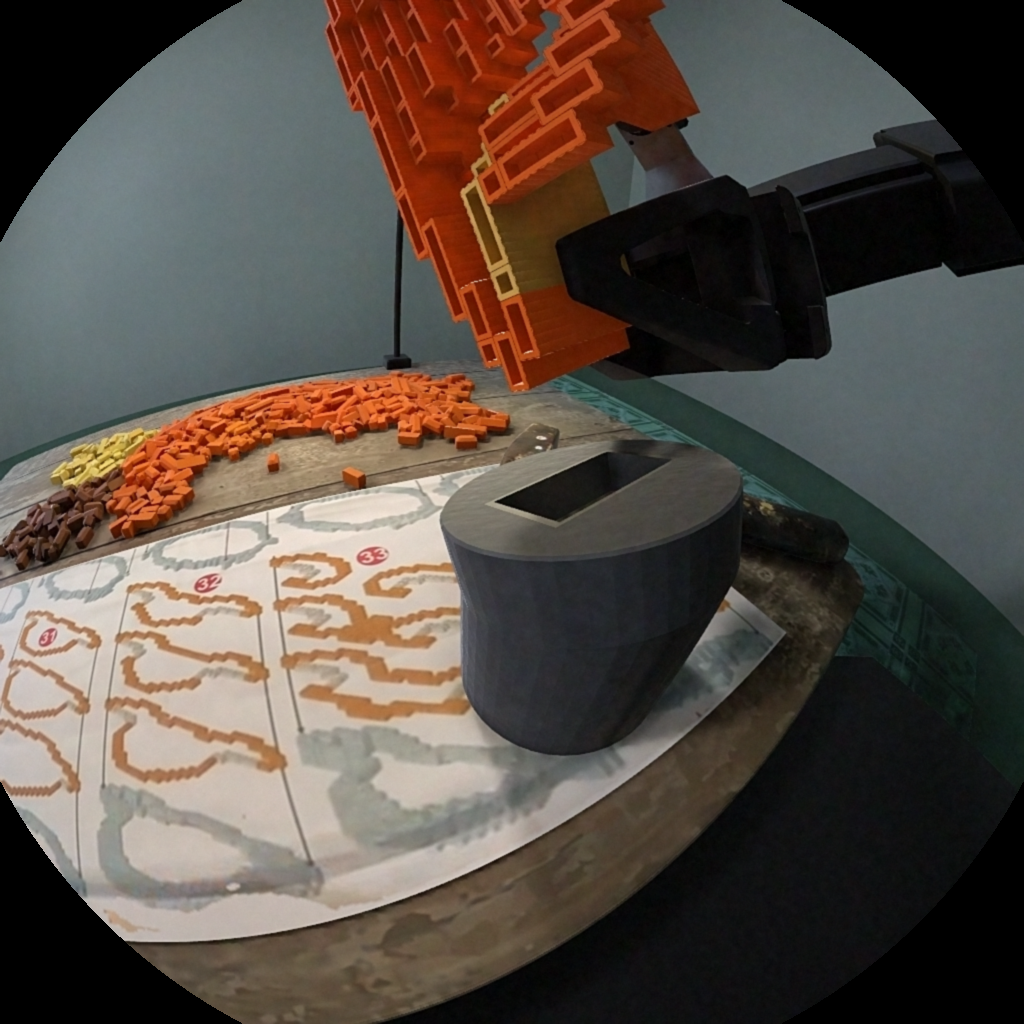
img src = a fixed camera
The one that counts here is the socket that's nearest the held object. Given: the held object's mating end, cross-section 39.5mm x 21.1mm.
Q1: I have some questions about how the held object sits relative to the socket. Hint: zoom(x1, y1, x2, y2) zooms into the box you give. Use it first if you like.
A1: zoom(230, 0, 860, 630)
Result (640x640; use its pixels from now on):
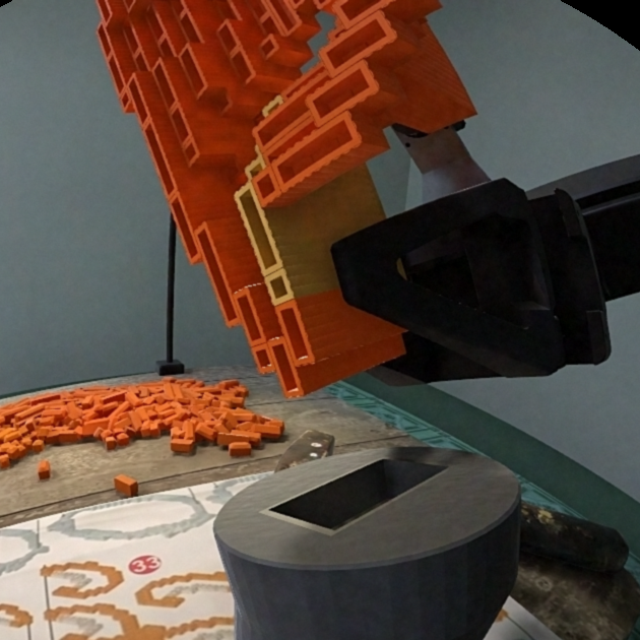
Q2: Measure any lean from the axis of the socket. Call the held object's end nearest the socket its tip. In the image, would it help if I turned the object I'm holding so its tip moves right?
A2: No
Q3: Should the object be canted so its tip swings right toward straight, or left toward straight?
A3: Left
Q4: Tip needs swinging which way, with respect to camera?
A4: Toward the camera.
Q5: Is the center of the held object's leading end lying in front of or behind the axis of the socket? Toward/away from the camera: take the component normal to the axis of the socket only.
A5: Behind
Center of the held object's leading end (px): (352,373)
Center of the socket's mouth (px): (363,486)
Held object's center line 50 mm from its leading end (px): (291,191)
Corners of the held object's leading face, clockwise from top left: (285,399), (387,356), (407,354), (305,396)
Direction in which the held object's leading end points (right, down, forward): [0.31, 0.85, 0.42]
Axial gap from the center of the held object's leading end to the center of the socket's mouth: 0.0269 m
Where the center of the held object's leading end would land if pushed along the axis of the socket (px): (368,473)
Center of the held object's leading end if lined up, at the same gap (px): (345,376)
